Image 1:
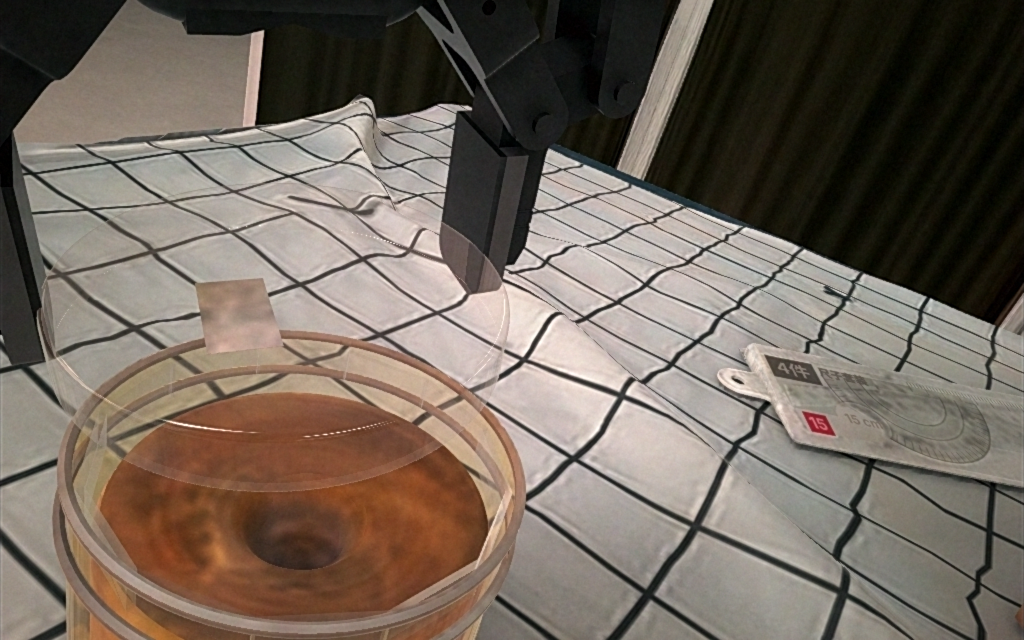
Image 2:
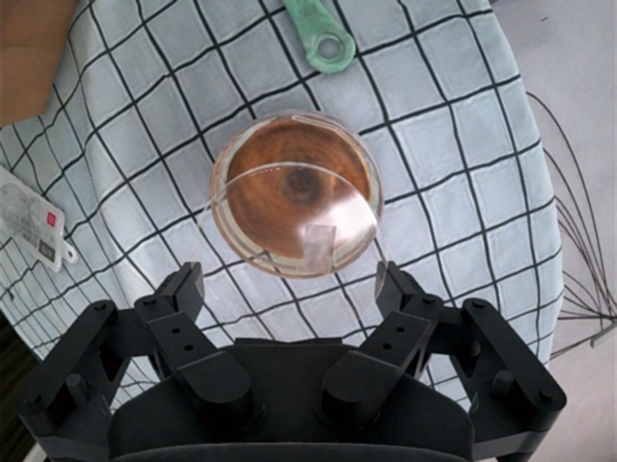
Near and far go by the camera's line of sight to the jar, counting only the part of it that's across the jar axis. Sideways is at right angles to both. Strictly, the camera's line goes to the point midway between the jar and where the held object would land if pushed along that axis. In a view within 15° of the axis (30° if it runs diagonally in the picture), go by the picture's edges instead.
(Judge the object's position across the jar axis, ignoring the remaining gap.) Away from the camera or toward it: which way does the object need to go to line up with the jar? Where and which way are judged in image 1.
toward

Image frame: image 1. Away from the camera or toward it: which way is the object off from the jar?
away

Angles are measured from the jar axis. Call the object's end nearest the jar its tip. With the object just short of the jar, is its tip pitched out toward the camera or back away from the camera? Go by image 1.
Back away from the camera

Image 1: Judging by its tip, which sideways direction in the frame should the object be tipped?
Left

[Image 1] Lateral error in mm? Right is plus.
-7.4 mm

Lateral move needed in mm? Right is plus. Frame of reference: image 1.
7.4 mm

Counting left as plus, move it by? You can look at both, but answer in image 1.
-7.4 mm
